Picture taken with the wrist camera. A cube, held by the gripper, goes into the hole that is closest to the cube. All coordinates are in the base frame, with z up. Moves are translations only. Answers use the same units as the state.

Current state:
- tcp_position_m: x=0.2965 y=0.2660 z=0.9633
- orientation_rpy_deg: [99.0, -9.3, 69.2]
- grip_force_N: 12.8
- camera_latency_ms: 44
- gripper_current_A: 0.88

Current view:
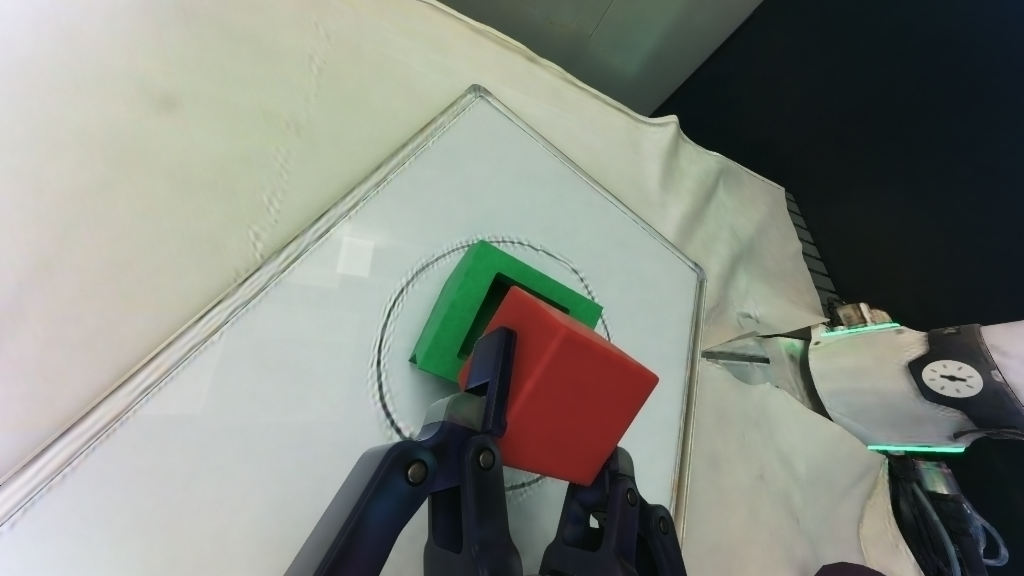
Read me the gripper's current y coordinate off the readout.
0.2660 m
